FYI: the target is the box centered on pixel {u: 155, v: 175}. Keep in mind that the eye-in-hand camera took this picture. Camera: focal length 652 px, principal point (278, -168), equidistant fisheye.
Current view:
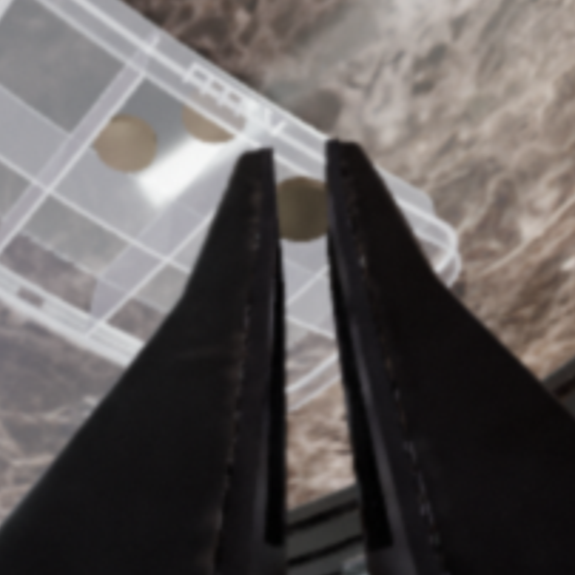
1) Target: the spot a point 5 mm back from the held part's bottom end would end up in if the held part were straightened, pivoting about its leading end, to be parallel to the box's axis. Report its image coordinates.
(304, 218)
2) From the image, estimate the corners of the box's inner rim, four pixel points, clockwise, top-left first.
(144, 76), (267, 153), (166, 258), (51, 190)
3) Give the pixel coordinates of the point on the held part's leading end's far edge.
(299, 227)
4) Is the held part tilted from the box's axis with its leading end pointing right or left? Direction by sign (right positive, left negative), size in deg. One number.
+4
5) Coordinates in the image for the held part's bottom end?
(300, 200)
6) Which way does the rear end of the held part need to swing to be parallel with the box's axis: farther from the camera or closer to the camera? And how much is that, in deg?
farther, 1°
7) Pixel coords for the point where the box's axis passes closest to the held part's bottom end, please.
(153, 187)
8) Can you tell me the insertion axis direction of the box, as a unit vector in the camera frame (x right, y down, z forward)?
[-0.07, -0.08, 0.99]
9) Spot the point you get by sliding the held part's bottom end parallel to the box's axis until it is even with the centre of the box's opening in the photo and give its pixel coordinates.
(298, 188)
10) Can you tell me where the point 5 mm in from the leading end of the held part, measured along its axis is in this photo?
(301, 217)
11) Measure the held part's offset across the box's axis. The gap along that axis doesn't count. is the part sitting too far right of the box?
yes
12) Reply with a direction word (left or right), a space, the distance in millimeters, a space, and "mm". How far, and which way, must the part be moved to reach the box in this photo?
left 24 mm
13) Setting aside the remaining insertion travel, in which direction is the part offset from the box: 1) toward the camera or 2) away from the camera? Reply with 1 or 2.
2
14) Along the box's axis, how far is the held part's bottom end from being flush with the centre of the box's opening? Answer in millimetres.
3 mm
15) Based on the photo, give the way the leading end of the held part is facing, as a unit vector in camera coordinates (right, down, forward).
[-0.01, -0.05, 1.00]
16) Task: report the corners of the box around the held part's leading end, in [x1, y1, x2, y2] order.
[265, 171, 336, 227]
